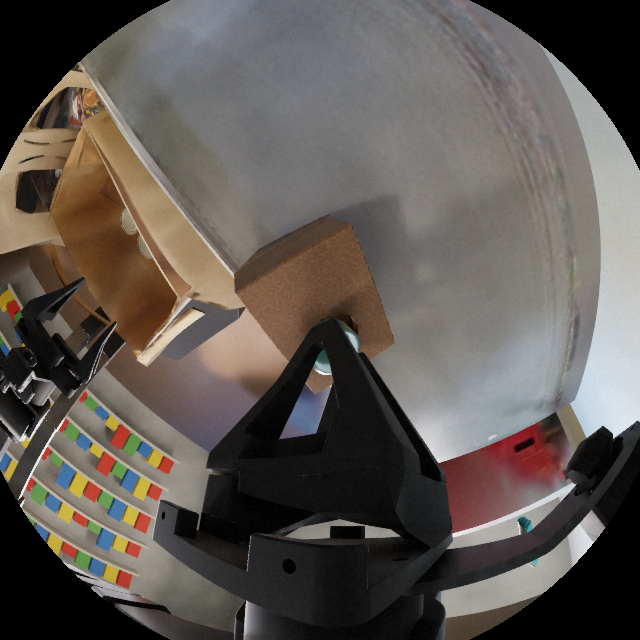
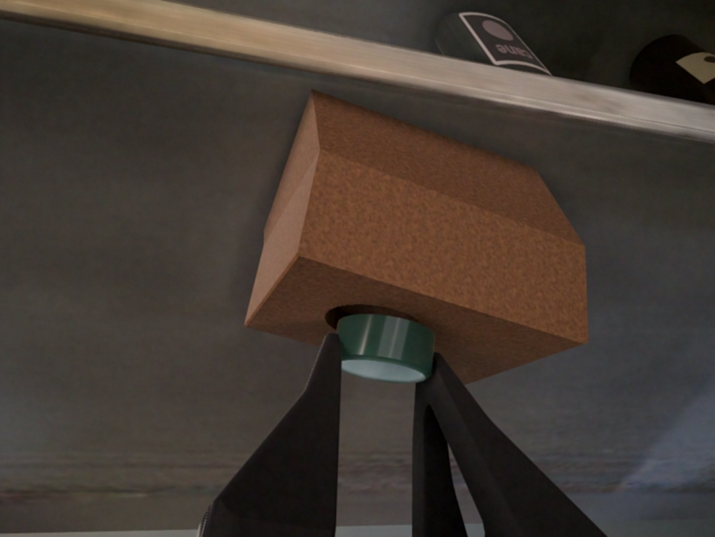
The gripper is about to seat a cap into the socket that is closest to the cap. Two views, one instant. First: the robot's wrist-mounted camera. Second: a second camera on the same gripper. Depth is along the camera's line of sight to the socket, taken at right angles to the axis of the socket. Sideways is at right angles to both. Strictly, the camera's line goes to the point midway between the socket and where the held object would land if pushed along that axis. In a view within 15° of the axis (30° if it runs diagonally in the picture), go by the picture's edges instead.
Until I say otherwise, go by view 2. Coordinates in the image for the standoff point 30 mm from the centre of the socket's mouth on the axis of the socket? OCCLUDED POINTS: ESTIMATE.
(360, 428)
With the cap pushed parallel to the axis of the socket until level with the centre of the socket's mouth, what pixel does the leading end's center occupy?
(387, 321)
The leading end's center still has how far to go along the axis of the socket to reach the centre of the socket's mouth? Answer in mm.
2.7 mm
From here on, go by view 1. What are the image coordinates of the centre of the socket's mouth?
(334, 337)
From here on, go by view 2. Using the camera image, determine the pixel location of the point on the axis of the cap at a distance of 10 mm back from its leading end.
(381, 365)
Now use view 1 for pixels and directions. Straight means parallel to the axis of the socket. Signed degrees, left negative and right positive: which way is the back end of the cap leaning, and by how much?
+4°
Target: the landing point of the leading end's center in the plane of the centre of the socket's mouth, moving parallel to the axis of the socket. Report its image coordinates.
(325, 339)
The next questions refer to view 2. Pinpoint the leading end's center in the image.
(386, 330)
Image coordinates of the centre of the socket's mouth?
(374, 324)
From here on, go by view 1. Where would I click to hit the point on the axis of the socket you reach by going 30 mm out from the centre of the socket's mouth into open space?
(358, 370)
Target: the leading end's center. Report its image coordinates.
(327, 342)
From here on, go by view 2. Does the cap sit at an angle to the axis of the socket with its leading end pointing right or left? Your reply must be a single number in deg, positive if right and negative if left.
0
